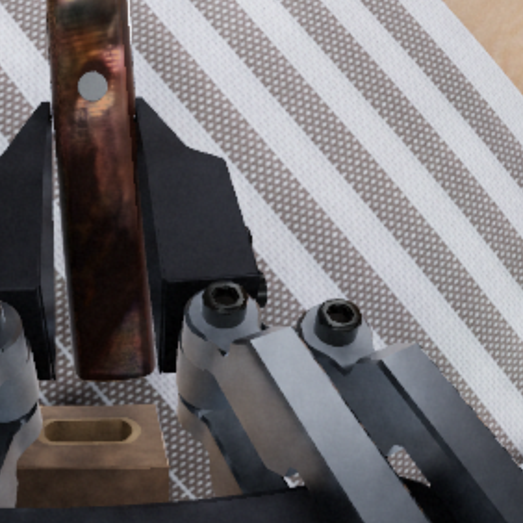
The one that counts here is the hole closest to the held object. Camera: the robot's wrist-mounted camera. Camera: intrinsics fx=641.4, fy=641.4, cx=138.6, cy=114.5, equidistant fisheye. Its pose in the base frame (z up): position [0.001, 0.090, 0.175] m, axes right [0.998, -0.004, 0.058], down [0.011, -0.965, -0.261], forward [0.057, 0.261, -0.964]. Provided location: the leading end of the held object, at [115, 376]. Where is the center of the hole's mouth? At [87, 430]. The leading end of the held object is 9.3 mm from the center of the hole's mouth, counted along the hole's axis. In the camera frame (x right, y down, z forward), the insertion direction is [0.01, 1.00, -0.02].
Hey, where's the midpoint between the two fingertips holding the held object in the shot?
[95, 106]
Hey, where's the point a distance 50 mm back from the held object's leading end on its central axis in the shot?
[98, 153]
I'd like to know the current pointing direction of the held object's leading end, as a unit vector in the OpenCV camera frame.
[0.06, 1.00, 0.07]
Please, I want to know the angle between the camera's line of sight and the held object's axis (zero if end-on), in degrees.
62.8 deg
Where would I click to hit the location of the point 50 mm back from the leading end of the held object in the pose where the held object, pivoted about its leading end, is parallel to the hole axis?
[111, 150]
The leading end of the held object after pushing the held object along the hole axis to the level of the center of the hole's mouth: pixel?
[116, 413]
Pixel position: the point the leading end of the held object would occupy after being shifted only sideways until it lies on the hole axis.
[86, 392]
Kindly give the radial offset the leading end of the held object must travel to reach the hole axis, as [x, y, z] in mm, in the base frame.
[-6.3, -2.2, 8.2]
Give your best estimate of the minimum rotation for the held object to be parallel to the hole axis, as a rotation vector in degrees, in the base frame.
[-5, 1, -3]
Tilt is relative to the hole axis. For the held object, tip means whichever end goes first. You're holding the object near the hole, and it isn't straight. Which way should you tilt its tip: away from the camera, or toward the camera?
toward
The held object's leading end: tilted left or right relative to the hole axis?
right
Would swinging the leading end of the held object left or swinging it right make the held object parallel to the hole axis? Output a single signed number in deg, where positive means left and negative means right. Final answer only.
+3.2
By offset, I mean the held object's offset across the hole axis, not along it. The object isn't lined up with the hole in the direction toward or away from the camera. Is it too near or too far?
Too far
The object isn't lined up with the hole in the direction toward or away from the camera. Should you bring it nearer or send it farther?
Nearer
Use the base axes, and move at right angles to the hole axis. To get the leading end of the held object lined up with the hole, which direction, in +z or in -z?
+z
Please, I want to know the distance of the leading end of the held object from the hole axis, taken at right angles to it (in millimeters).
11 mm
